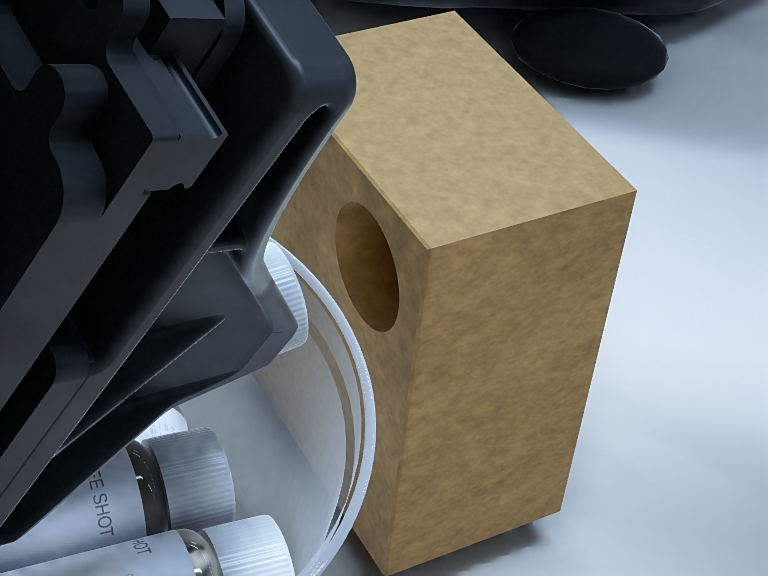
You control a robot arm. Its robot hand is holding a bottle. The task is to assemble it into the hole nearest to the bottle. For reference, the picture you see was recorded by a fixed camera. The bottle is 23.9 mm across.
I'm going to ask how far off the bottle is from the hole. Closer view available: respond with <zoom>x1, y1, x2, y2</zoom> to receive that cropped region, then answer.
<zoom>220, 170, 480, 430</zoom>
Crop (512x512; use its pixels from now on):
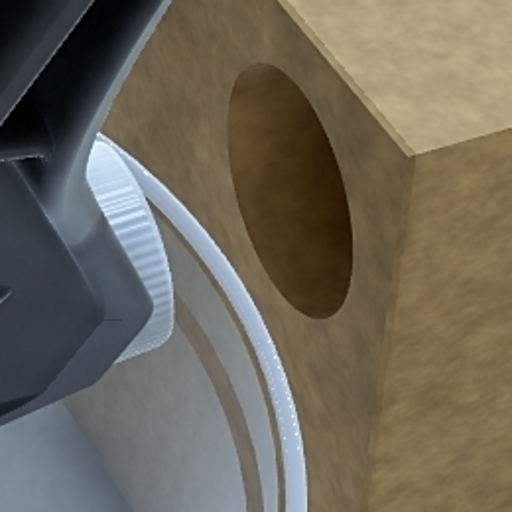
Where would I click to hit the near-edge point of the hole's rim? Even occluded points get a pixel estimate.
(341, 176)
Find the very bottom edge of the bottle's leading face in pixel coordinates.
(166, 343)
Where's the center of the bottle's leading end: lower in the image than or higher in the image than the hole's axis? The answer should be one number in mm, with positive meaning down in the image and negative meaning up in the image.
0.5
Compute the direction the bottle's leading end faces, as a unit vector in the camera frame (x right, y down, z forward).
[0.89, -0.31, 0.34]
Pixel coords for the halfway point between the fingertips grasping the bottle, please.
(57, 231)
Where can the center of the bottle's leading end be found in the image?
(131, 240)
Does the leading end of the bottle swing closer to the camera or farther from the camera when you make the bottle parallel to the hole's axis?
Farther
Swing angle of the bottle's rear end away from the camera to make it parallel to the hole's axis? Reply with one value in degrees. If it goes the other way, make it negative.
-4
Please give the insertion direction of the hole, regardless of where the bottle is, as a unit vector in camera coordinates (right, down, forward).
[0.88, -0.25, 0.41]
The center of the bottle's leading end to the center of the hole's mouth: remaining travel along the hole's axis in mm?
16.6 mm
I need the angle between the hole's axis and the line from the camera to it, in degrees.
66°
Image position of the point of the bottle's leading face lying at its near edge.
(162, 232)
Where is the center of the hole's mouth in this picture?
(288, 191)
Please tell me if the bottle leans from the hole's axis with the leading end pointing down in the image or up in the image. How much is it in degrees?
Up, 3°
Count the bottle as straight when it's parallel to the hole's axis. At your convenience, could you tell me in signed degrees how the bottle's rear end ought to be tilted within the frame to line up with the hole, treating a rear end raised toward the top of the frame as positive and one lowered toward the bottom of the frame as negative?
+3°
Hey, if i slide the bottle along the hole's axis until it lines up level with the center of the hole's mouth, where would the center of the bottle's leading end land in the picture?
(282, 198)
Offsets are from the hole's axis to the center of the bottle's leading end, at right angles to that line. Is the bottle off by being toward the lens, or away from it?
Away from the lens, 1.7 mm.
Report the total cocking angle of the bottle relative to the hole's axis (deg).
5°
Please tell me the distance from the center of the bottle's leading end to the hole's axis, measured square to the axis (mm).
1.7 mm
